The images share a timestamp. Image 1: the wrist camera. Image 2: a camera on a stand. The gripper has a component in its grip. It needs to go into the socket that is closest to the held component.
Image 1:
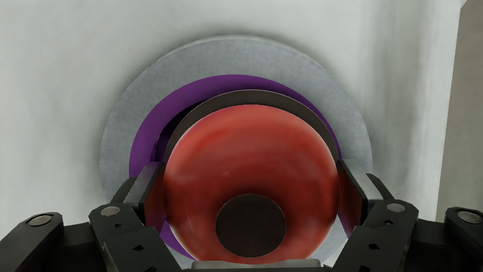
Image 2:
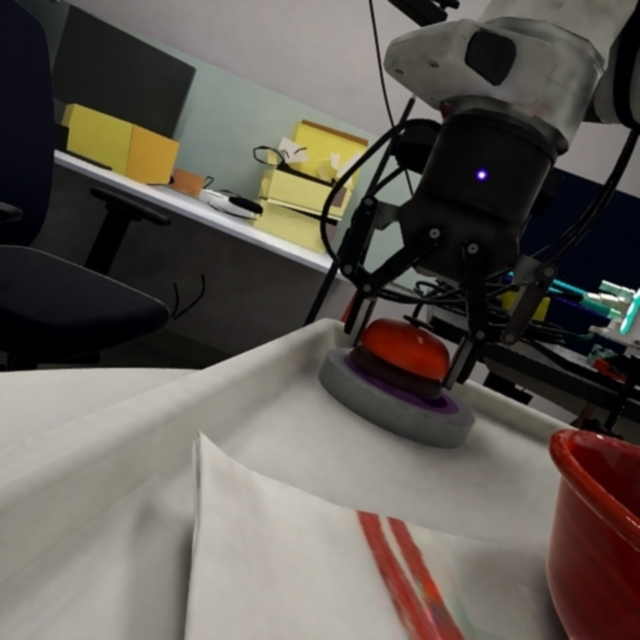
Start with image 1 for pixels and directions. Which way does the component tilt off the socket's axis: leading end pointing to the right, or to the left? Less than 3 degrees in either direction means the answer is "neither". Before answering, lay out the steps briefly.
Leading end at (251, 171)
30 mm back along its center line: (252, 206)
If it were straight, that would be at (252, 206)
The difference has a component of 0.7 px to the right
At about 2.89 px/mm, that's 0.7 / 2.89 = 0.2 mm
Its rear end leans asin(0.2 / 30) = 0° that way
So: neither
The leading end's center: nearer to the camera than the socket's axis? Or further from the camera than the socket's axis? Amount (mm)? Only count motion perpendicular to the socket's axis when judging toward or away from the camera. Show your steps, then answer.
Image 1: leading end at (251, 171), socket at (235, 178)
Image 2: leading end at (393, 375), socket at (400, 382)
Let g be the gap along the axis, d the offset away from image 1's camera, and s the offset to the right in image 1
s ≈ 6.5 mm
In image 1 it looks -2.9 mm out along the axis: 0.42 g + 0.91 d - 0.04 s = -2.9
In image 2 it looks 2.2 mm out along the axis: 0.97 g + 0.23 d = 2.2
Solving: g = 3.3 mm, d = -4.4 mm
So: nearer, 4.4 mm
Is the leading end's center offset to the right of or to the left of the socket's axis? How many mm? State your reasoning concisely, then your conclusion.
Leading end at (251, 171), socket at (235, 178)
Gap along the axis ≈ 3.2 mm
Pushed straight in, it lands at (251, 168)
Its miss has a component of 15.5 px to the right
Scale that way ≈ 2.37 px/mm
Offset = 15.5 / 2.37 = 6.5 mm
So: right, 6.5 mm
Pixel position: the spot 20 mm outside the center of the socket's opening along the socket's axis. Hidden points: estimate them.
(234, 200)
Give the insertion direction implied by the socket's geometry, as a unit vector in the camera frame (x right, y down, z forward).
[0.01, -0.32, 0.95]
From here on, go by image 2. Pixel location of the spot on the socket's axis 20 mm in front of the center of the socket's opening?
(411, 357)
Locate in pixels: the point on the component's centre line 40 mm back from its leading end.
(415, 325)
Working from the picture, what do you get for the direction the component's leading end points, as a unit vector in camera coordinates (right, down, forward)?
[-0.37, 0.91, 0.18]
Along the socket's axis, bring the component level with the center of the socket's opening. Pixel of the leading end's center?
(391, 379)
